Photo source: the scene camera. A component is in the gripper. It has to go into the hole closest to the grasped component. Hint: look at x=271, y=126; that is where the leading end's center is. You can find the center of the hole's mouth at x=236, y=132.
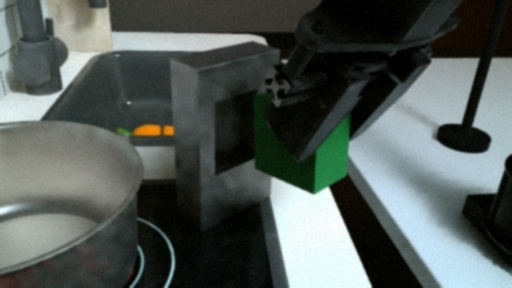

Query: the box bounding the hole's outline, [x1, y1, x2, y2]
[214, 89, 257, 176]

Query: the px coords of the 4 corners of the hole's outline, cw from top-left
x=214, y=102, x=257, y=89, x=254, y=158, x=214, y=176

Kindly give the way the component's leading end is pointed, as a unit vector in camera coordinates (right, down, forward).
[-0.71, -0.27, 0.65]

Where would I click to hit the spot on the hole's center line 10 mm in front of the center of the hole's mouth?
x=249, y=139

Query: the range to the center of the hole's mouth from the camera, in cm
23.7 cm

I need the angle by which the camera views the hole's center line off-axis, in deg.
48°

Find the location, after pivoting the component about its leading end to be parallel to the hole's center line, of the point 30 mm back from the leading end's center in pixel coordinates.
x=318, y=148

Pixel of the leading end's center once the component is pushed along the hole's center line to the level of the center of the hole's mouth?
x=245, y=114

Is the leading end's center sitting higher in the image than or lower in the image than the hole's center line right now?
higher

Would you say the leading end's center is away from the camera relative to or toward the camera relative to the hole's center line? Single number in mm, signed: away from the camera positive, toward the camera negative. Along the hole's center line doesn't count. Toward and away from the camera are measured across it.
+0.4

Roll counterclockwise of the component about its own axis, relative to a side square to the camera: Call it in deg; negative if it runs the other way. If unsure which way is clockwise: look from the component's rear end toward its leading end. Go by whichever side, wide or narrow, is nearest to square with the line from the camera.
+28

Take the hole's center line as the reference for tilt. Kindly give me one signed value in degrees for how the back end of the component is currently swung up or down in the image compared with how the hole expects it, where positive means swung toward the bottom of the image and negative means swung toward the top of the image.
-5°

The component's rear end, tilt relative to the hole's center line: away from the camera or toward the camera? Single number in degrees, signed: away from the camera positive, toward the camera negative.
-2

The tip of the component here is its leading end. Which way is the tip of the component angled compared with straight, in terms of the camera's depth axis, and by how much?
Away from the camera, 2°
